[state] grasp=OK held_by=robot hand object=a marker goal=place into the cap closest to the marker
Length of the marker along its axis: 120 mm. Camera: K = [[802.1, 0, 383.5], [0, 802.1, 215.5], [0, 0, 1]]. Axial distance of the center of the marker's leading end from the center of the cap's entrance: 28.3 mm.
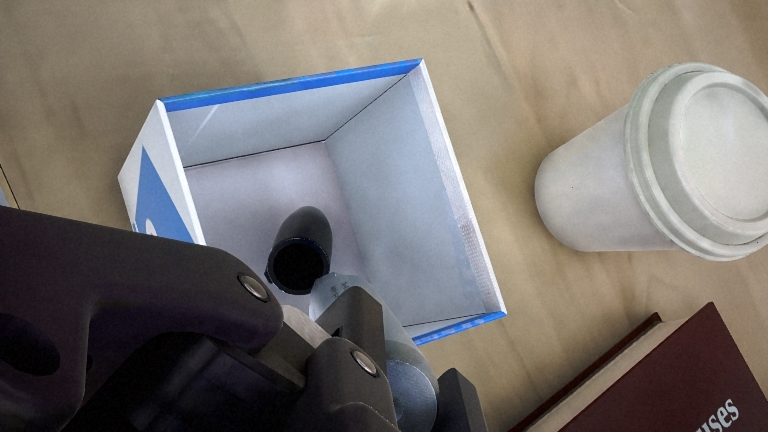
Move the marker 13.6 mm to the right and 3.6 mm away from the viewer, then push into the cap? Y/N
No. That move goes the wrong way. Swing the marker's rear end 4° to the left and 15° away from the viewer, pivoting on its leading end. Move the marker 13.6 mm to the left and 3.6 mm away from the viewer. Then push it straight in.
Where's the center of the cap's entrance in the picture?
(298, 267)
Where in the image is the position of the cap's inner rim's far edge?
(294, 290)
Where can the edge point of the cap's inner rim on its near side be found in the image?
(302, 243)
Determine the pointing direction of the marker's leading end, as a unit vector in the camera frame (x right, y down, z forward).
[-0.13, -0.07, 0.99]
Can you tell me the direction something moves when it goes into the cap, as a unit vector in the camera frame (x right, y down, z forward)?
[-0.01, -0.31, 0.95]
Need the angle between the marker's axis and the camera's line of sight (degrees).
10°
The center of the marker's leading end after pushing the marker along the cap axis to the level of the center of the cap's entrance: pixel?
(338, 264)
